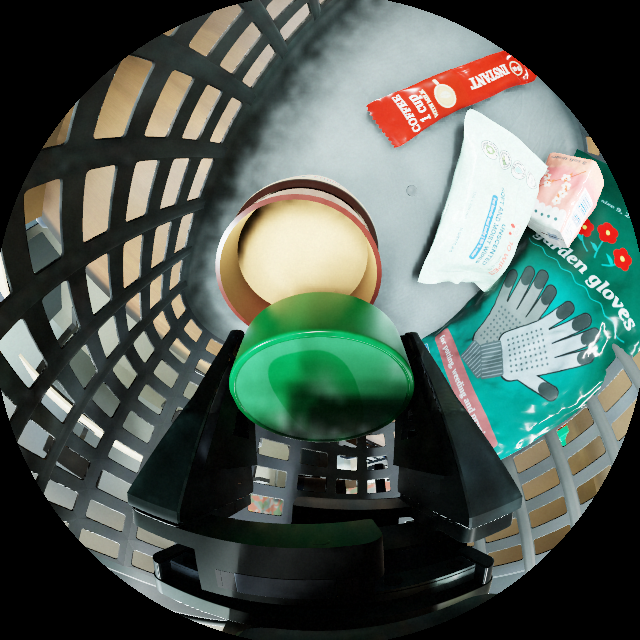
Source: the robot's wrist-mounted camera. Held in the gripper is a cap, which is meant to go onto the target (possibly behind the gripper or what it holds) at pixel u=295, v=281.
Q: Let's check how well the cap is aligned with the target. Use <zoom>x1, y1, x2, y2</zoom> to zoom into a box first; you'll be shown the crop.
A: <zoom>130, 110, 470, 450</zoom>
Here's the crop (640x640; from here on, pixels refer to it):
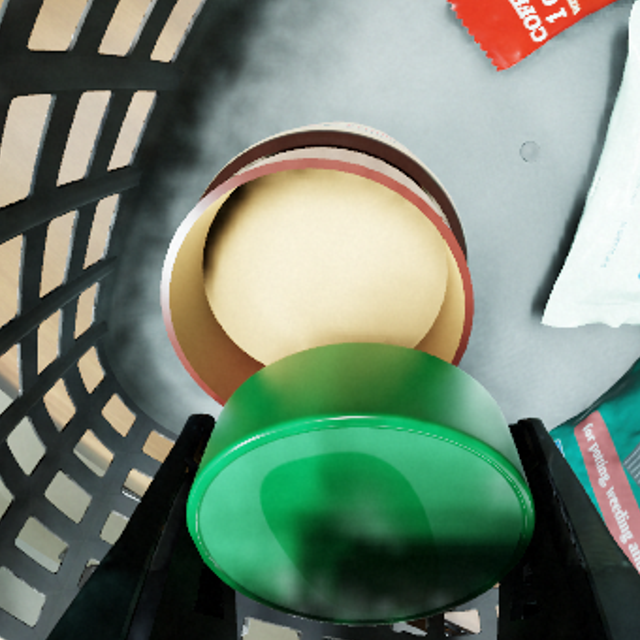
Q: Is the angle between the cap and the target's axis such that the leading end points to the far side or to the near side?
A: far side
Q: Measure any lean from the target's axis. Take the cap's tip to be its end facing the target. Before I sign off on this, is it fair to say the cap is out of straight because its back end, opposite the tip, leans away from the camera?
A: No
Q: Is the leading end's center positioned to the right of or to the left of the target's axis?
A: right
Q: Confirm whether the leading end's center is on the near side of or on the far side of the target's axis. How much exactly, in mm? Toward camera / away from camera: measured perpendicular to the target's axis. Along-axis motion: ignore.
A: 33.8 mm to the far side
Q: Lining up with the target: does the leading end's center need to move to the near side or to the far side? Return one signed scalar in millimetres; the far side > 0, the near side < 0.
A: -33.8
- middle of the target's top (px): [312, 322]
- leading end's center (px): [361, 478]
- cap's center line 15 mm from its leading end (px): [360, 532]
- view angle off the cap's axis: 46°
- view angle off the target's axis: 30°
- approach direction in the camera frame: [0.02, -0.62, 0.78]
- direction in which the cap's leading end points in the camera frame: [0.02, -0.57, 0.82]
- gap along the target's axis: 6.9 mm
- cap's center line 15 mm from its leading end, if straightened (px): [360, 535]
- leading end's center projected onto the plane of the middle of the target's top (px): [361, 455]
